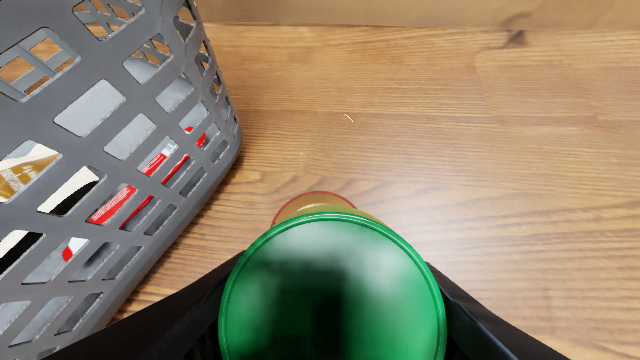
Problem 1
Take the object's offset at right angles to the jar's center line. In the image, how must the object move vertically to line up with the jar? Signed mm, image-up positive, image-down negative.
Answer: +27.6 mm
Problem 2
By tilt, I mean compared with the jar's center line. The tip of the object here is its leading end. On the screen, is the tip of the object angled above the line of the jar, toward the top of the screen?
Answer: Yes
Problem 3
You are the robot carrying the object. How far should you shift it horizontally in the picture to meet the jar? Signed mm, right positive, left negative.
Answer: -7.3 mm
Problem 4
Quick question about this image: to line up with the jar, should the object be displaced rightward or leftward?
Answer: It should be displaced leftward.
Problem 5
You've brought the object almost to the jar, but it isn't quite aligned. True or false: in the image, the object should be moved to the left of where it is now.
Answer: True
